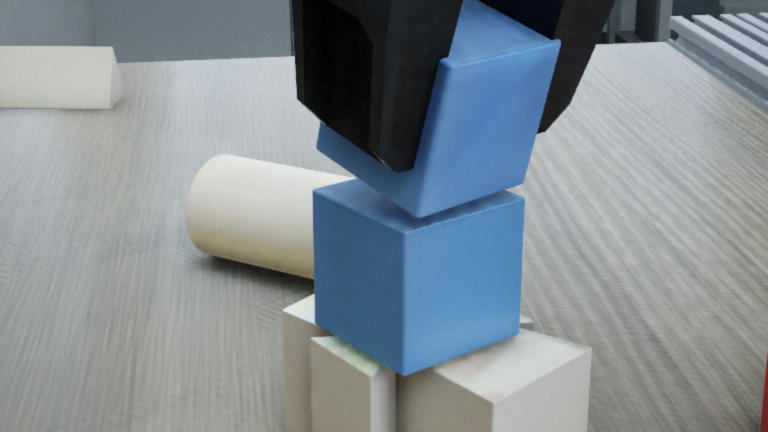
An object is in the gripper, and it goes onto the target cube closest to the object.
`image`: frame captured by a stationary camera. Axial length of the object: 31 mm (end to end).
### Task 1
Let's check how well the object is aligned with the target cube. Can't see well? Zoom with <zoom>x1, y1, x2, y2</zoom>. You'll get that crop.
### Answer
<zoom>210, 0, 590, 380</zoom>
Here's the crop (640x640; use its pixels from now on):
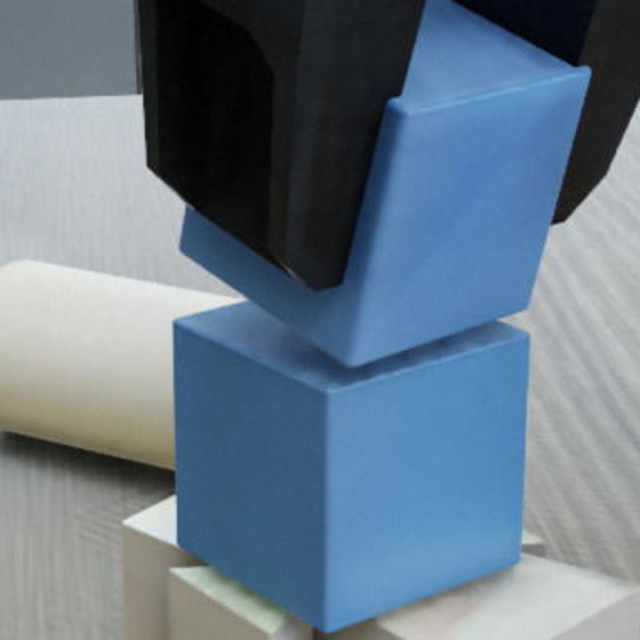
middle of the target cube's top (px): [349, 323]
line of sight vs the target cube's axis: 71 degrees
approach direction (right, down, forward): [0.01, 0.94, 0.35]
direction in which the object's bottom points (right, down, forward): [-0.18, 0.85, 0.50]
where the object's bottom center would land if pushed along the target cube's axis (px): [353, 323]
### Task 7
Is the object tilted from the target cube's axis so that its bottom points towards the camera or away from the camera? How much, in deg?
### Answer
10 degrees away
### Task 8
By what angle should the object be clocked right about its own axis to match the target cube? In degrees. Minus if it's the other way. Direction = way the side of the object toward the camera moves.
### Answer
-6
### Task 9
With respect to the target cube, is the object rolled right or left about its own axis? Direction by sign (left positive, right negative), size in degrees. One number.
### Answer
-6
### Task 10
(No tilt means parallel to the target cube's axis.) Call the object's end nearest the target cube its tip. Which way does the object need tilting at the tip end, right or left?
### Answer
Right
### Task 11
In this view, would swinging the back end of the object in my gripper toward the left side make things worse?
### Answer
No
